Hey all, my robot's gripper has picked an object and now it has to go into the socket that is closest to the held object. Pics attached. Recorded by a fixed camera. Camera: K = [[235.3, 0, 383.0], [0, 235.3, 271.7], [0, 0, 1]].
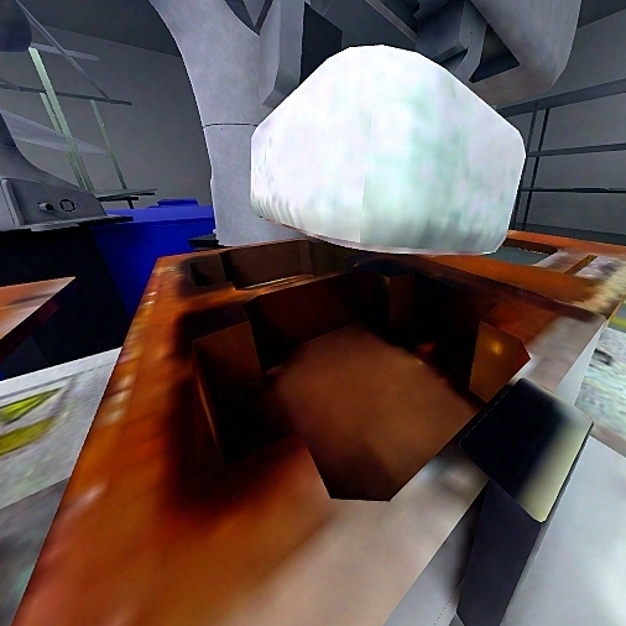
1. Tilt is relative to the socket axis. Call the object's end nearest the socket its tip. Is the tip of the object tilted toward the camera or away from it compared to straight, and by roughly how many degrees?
Toward the camera, 7.5°
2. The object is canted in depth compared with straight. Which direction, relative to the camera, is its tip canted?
Toward the camera
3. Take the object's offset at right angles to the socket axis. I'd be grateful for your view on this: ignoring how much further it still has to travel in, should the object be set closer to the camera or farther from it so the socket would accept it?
closer
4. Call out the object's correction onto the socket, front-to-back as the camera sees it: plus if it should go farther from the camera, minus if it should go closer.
-10 mm
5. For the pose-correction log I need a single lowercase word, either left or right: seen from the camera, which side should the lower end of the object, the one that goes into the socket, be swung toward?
right
